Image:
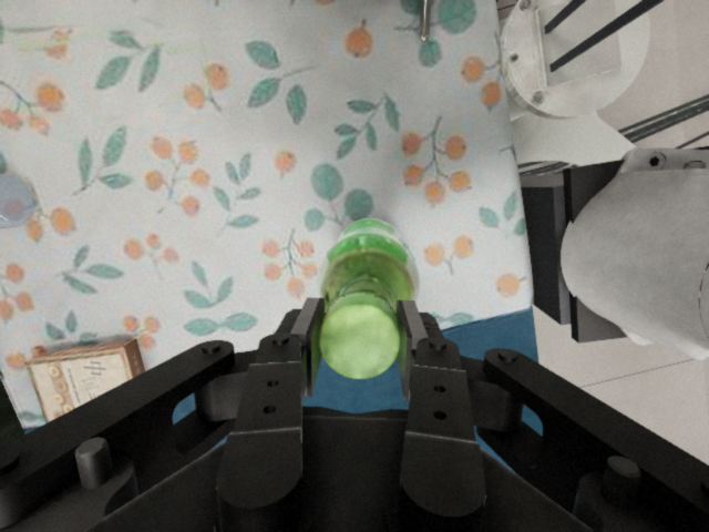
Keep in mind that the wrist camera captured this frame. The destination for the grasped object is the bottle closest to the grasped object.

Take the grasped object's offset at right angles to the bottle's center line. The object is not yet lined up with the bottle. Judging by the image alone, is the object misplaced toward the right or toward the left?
Toward the left
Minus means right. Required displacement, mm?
-1.8 mm
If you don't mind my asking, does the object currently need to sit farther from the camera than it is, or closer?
farther
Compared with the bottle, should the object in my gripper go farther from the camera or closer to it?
It should go farther from the camera.
